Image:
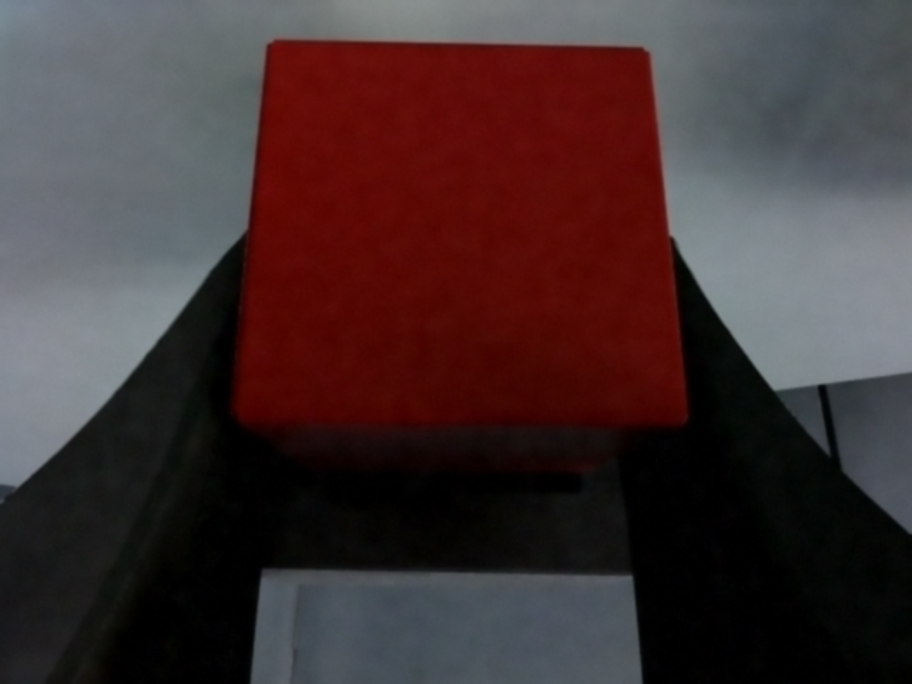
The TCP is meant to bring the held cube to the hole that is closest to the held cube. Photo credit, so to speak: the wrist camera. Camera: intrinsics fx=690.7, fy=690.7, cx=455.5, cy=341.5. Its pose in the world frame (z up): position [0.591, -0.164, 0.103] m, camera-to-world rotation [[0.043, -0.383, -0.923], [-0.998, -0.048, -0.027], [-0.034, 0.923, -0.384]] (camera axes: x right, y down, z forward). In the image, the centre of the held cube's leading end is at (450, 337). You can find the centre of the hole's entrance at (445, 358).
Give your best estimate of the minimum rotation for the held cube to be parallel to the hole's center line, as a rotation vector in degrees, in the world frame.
[0, 5, -1]
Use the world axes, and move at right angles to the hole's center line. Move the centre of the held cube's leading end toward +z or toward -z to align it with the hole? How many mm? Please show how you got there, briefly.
Move to the right ≈ -0.5 mm, along [0.00, -1.00, 0.04]
Move further from the camera ≈ -0.8 mm, along [0.00, -0.04, -1.00]
z: -0.5 × 0.04 + -0.8 × -1.0 = 0.8 mm
Final answer: 0.8 mm +z
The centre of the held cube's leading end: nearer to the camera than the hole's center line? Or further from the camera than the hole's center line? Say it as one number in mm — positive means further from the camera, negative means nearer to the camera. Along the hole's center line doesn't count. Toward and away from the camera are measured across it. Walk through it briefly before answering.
Leading end at (450, 337), hole at (445, 358)
Gap along the axis ≈ 8.6 mm
Pushed straight in, it lands at (448, 354)
Its miss has a component of 3.9 px further from the camera
Scale that way ≈ 4.73 px/mm
Offset = 3.9 / 4.73 = 0.8 mm
Final answer: +0.8
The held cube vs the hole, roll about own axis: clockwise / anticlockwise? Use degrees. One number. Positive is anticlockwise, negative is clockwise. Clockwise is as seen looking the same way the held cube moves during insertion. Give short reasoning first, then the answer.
Across its leading end, its midline runs from (316, 336) to (582, 338)
Matched to the hole, that would run from (316, 333) to (583, 341)
So it's rolled about 1° anticlockwise
Final answer: +1
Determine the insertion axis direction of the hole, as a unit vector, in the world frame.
[-1.00, 0.00, 0.00]
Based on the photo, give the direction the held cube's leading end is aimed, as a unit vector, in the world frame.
[-1.00, -0.01, -0.09]
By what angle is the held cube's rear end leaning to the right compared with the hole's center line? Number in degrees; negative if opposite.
-1
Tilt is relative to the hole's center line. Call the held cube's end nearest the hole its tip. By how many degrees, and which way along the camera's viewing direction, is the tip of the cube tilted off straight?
5° away from the camera
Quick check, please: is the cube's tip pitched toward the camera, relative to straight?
No
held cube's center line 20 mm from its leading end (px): (452, 298)
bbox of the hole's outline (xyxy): [300, 239, 582, 493]
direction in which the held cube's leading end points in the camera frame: [-0.03, 0.30, 0.95]
